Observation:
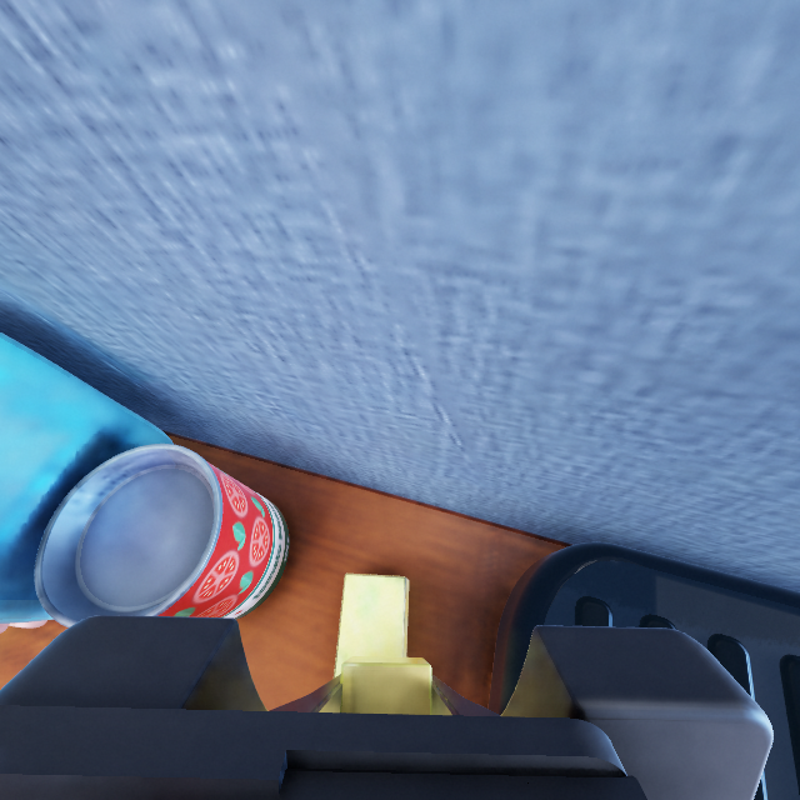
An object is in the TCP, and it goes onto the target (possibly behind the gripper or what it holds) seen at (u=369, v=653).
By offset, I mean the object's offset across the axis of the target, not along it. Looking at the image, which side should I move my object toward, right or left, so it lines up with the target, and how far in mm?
Left, 9.3 mm

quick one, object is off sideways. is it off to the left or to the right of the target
to the right

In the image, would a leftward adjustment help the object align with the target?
Yes

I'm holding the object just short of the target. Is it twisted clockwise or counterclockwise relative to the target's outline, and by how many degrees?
Counterclockwise, 3 degrees.

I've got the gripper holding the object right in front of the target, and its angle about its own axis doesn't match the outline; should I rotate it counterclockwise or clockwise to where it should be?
Rotate it 3° clockwise.

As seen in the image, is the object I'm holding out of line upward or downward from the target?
downward

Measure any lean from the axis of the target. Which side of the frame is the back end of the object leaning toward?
Right
